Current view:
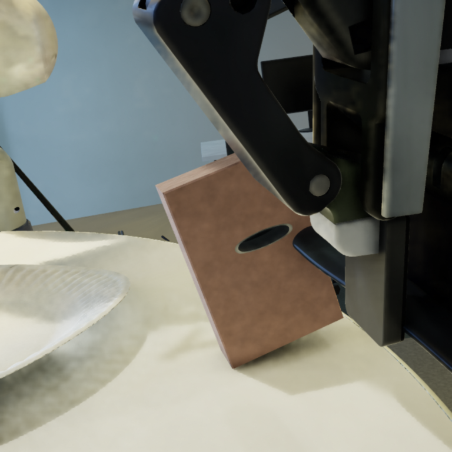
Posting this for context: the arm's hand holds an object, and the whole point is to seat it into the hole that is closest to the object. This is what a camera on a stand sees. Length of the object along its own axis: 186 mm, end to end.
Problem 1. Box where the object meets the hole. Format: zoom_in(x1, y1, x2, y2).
zoom_in(200, 110, 390, 300)
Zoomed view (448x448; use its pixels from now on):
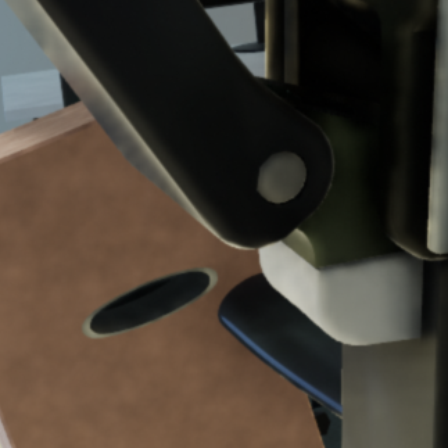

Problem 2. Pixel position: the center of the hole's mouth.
(150, 302)

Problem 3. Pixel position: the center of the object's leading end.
(253, 281)

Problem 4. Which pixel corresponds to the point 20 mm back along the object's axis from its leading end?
(306, 321)

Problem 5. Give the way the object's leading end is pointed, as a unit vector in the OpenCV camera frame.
[-0.28, -0.29, 0.91]

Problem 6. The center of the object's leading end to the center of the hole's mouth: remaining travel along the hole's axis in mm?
17 mm

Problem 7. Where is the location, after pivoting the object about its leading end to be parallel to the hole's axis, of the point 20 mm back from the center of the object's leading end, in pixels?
(302, 309)

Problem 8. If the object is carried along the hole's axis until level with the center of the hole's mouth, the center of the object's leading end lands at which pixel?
(216, 260)

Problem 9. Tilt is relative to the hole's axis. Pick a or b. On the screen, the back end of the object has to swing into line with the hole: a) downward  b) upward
b

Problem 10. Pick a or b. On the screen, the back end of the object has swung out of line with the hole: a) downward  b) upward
a

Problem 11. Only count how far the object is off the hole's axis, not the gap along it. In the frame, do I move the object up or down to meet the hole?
down

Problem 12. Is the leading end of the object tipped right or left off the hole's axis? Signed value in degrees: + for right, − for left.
-2
